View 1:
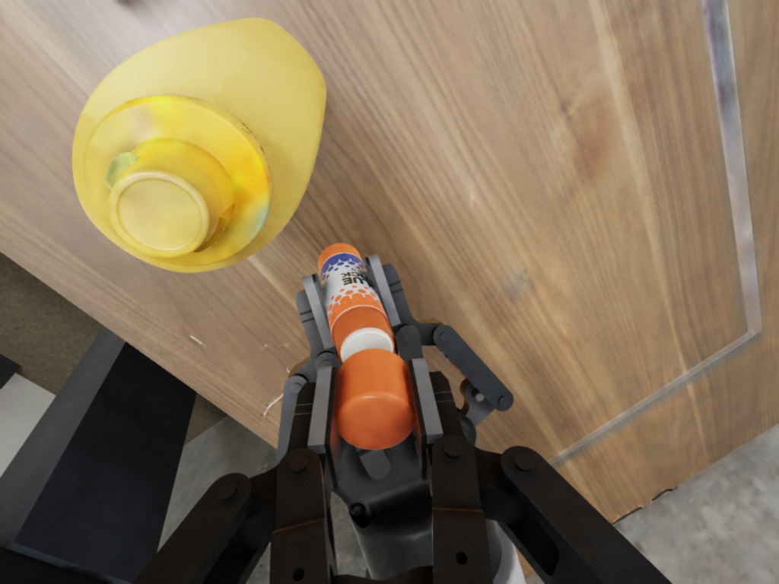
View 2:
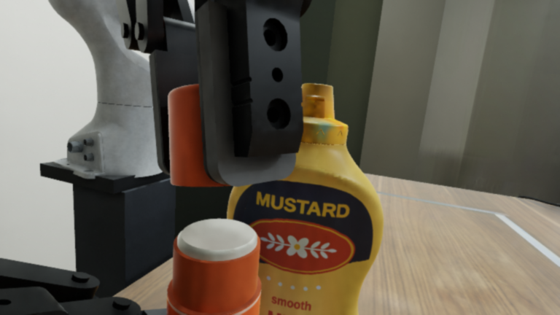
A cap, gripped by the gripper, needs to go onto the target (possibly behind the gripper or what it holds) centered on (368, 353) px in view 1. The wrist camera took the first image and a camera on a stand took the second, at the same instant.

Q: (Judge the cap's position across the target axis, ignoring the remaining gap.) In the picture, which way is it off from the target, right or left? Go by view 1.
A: left
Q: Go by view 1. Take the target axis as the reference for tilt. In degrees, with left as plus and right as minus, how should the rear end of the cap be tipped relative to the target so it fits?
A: -10°
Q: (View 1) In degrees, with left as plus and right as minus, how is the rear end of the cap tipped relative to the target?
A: +10°
